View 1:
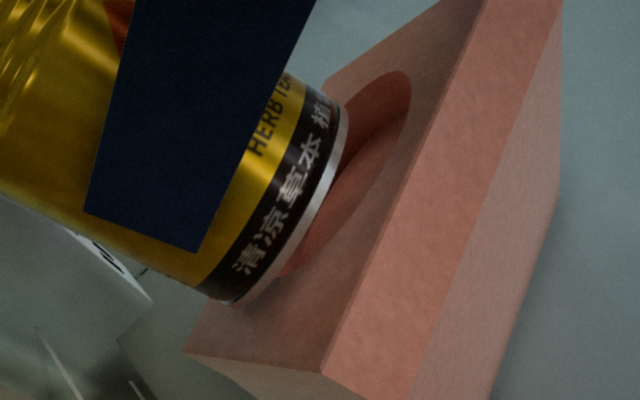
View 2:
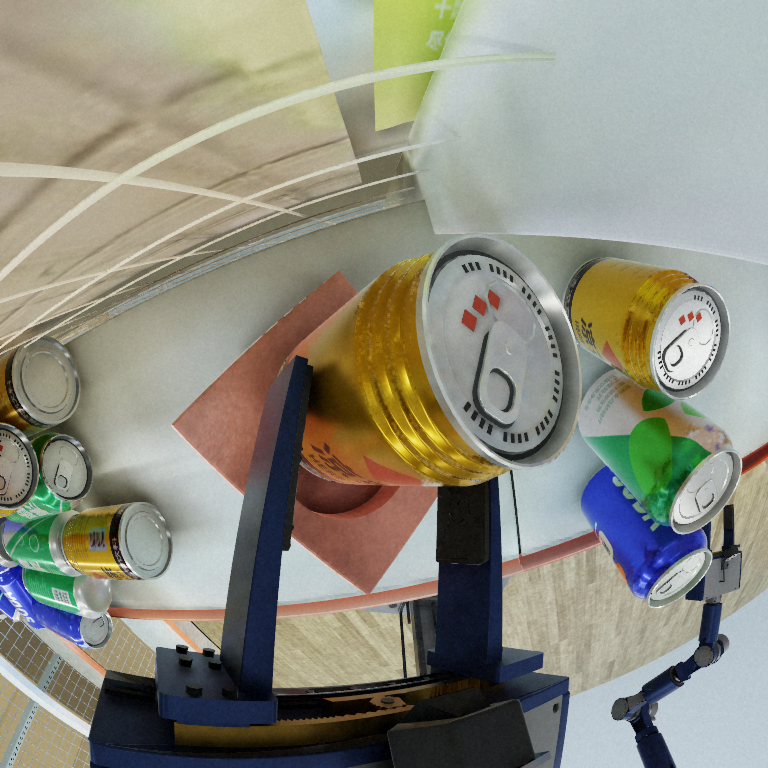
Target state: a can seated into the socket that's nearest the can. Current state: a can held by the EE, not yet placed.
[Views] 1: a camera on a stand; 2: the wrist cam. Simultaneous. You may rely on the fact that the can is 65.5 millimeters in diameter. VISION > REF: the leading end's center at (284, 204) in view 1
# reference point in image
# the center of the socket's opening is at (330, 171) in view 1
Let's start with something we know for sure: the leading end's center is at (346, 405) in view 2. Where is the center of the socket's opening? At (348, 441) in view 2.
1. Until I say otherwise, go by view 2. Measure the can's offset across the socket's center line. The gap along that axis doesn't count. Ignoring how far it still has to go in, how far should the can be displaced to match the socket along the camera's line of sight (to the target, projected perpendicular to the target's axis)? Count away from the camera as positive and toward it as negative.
+2 mm
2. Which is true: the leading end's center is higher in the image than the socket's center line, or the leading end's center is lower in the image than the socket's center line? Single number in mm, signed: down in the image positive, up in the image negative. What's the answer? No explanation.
-15
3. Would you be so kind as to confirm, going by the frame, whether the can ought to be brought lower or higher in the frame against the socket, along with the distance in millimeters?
Lower, 15 mm
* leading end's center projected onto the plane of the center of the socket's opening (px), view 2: (341, 406)
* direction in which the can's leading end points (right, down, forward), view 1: [0.84, 0.47, 0.28]
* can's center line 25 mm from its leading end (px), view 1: (206, 162)
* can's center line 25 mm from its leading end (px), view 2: (377, 395)
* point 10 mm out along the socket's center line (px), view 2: (359, 441)
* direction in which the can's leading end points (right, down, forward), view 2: [-0.53, 0.21, 0.82]
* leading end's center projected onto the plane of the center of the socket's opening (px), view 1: (298, 213)
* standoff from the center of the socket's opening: 5 mm
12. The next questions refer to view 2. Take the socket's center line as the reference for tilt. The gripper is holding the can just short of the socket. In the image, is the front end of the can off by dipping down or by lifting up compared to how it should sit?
down
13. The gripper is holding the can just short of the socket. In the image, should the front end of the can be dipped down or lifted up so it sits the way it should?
up
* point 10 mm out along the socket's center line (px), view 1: (302, 152)
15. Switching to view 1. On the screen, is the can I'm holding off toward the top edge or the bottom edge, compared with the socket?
bottom
